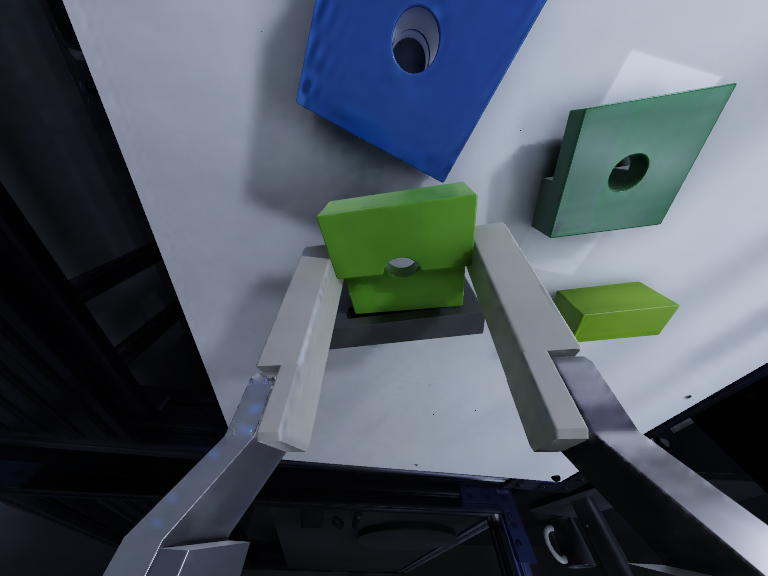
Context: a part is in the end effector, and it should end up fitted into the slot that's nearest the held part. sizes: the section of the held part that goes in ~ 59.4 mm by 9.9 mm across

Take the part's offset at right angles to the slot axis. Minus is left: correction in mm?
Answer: -6 mm
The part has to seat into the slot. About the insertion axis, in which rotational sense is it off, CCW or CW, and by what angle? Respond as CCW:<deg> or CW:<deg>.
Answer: CW:3
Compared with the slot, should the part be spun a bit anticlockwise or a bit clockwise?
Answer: anticlockwise
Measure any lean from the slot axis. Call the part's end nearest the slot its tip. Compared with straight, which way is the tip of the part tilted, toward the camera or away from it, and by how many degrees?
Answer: Away from the camera, 2°
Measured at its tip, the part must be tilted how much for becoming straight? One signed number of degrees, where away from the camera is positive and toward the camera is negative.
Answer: -2°
